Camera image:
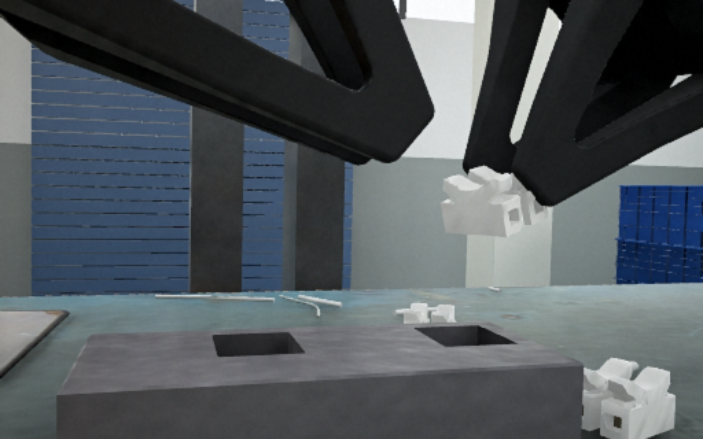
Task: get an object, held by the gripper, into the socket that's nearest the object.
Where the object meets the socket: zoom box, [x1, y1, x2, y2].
[300, 50, 620, 370]
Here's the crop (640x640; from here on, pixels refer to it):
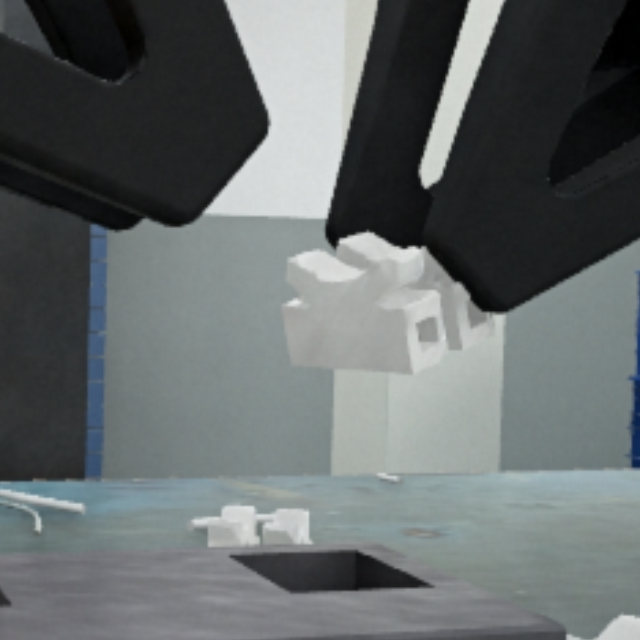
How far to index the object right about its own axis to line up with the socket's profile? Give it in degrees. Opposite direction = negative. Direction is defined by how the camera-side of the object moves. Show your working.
Across its leading end, its midline runs from (334, 348) to (457, 354)
Matched to the socket, that would run from (357, 340) to (431, 363)
So it's rolled about 24° right
Final answer: -24
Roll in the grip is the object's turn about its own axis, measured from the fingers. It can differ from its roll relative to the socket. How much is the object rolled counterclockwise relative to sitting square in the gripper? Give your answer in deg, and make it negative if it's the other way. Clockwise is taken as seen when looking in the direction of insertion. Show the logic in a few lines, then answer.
Across its leading end, its midline runs from (334, 348) to (457, 354)
Square in the fingers, that would run from (348, 343) to (442, 360)
So it's rolled about 15° counterclockwise
Final answer: 15
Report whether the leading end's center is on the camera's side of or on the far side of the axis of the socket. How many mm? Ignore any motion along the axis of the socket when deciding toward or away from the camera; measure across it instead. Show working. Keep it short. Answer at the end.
Leading end at (392, 351), socket at (326, 570)
Gap along the axis ≈ 27.1 mm
Pushed straight in, it lands at (385, 565)
Its miss has a component of 8.2 px away from the camera
Scale that way ≈ 1.71 px/mm
Offset = 8.2 / 1.71 = 4.8 mm
Final answer: far side, 4.8 mm
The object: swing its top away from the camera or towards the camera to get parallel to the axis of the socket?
away
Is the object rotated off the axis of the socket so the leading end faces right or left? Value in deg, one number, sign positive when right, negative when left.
11
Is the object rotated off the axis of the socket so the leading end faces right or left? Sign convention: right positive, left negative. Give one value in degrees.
11
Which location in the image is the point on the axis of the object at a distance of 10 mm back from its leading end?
(380, 274)
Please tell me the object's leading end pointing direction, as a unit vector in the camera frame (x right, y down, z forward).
[0.20, 0.96, 0.20]
